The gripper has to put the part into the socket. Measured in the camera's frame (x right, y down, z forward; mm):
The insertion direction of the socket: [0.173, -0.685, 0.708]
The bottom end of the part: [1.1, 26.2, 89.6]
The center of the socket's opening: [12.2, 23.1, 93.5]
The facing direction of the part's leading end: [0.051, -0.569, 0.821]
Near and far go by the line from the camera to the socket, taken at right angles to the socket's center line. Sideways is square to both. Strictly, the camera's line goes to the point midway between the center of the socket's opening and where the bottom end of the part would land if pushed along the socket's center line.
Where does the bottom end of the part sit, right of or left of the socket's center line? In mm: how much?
10 mm left

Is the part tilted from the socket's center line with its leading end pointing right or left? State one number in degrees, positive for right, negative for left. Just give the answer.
-6.7

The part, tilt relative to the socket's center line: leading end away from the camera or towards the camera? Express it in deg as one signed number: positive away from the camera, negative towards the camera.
9.5
